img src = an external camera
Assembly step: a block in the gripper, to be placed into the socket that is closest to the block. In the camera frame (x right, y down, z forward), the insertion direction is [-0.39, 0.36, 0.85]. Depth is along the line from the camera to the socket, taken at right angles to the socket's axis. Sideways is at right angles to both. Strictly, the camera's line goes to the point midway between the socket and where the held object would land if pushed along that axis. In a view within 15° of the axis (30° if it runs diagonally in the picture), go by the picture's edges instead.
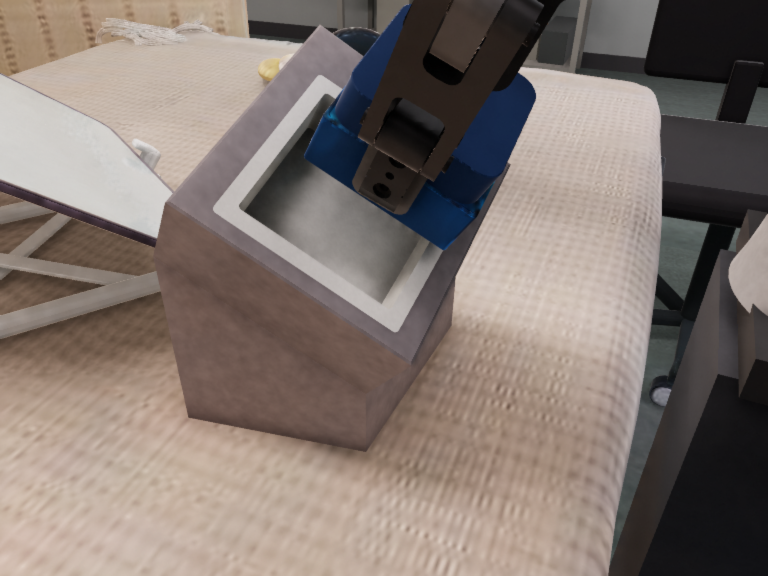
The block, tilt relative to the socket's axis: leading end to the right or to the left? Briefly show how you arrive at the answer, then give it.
Leading end at (409, 151)
10 mm back along its center line: (419, 136)
If it were straight, that would be at (420, 138)
The difference has a component of 1.1 px to the left
At about 2.59 px/mm, that's 1.1 / 2.59 = 0.4 mm
Its rear end leans asin(0.4 / 10) = 2° that way, so its leading end points to the right
Final answer: right

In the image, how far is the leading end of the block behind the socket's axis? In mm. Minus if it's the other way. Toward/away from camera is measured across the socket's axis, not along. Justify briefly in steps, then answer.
Leading end at (409, 151), socket at (359, 194)
Gap along the axis ≈ 5.2 mm
Pushed straight in, it lands at (403, 158)
Its miss has a component of 55.2 px away from the viewer
Scale that way ≈ 1.98 px/mm
Offset = 55.2 / 1.98 = 27.9 mm
Final answer: +27.9

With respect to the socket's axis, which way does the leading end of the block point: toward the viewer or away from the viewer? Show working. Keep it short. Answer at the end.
If it were straight, the block would be seen about 42° from end-on
It's seen about 46° from end-on
Its rear end leans 46 - 42 = 4° away from the viewer, so its leading end points toward the viewer
Final answer: toward

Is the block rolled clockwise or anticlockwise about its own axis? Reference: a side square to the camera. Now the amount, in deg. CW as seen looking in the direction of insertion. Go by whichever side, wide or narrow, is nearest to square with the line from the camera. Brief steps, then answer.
Across its leading end, its midline runs from (341, 105) to (475, 196)
Square to the camera, that would run from (342, 104) to (474, 198)
So it's rolled about 2° anticlockwise
Final answer: anticlockwise, 2 degrees
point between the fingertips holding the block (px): (416, 135)
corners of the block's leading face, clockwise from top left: (375, 61), (499, 147), (447, 254), (300, 157)
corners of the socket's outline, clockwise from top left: (328, 88), (461, 184), (393, 312), (236, 206)
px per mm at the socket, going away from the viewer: 2.1
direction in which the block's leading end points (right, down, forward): [-0.38, 0.44, 0.81]
